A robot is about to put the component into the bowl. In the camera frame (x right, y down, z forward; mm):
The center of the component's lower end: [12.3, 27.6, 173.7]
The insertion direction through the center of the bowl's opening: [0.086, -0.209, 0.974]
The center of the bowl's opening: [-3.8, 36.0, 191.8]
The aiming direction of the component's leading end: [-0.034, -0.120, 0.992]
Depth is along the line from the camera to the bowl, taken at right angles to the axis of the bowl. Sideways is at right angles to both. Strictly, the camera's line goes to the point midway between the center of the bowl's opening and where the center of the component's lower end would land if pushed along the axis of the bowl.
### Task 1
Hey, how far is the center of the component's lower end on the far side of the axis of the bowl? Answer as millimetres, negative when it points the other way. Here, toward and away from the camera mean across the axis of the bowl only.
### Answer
-14.5
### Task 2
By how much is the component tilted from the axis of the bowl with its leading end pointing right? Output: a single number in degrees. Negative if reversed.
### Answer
-6
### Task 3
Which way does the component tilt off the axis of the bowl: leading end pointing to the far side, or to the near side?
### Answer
far side
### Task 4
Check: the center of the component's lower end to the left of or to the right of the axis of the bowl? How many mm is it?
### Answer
15.4 mm right
